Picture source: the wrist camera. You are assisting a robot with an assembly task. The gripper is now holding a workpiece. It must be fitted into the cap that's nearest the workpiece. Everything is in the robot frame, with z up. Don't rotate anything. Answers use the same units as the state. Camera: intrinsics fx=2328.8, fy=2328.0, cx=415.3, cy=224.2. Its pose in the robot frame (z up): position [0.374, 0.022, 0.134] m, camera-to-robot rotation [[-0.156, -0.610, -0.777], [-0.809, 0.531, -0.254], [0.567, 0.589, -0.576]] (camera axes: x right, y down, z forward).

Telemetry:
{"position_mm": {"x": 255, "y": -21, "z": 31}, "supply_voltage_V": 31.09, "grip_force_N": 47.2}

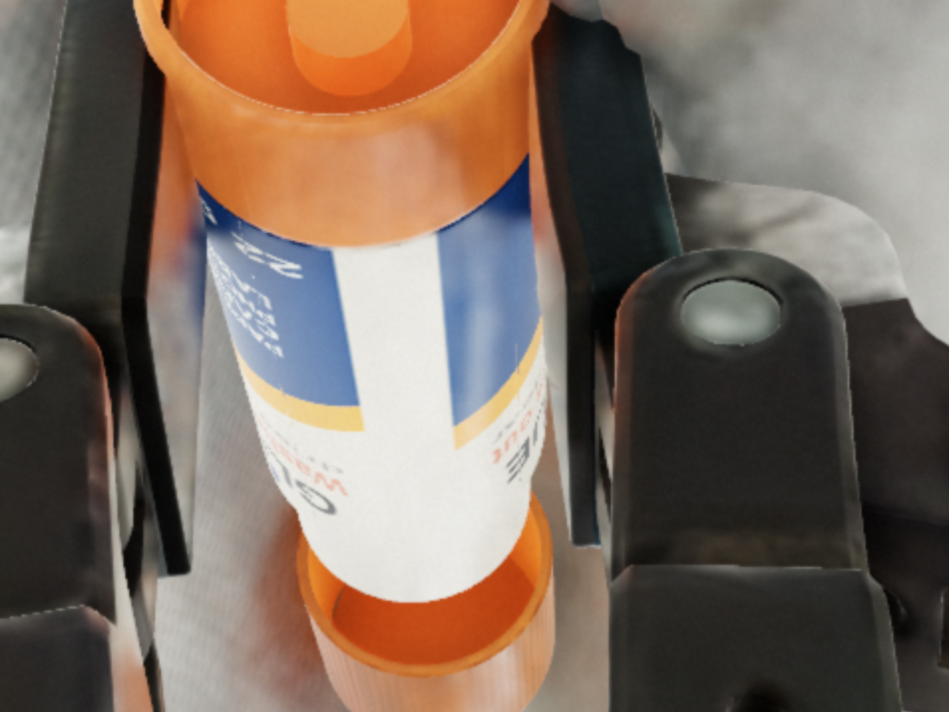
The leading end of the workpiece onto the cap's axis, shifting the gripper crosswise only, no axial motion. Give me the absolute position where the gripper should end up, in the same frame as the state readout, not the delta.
{"x": 255, "y": -20, "z": 32}

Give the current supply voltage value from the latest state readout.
31.09 V
